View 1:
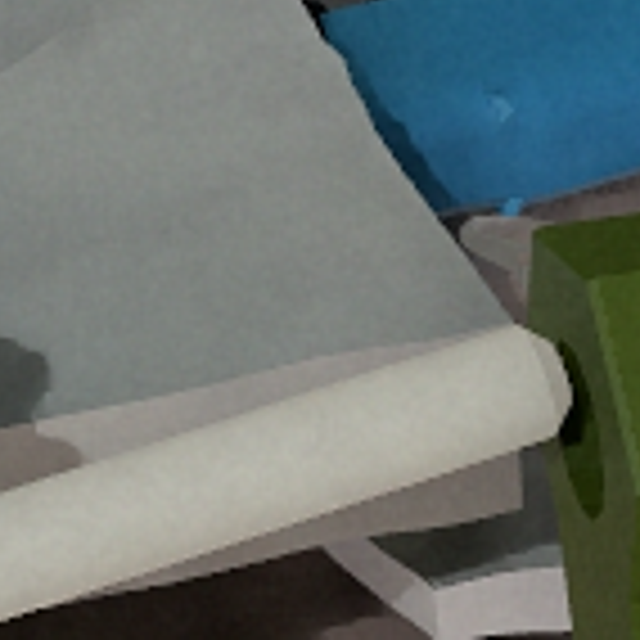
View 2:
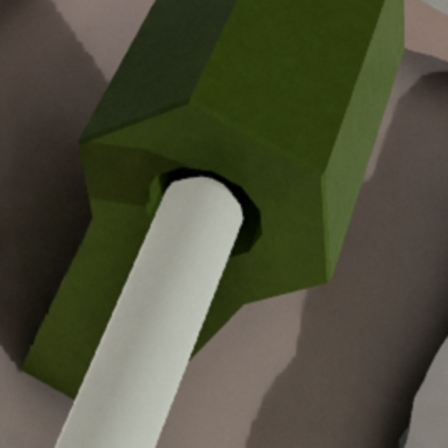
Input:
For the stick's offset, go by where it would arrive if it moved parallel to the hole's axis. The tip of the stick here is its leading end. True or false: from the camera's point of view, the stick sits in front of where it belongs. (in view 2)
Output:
True
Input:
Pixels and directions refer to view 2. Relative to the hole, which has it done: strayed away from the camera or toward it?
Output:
toward
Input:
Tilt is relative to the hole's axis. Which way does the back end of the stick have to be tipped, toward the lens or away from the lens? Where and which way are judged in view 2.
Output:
Toward the lens
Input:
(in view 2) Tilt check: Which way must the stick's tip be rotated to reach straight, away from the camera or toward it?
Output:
The tip must be rotated 9° away from the camera.
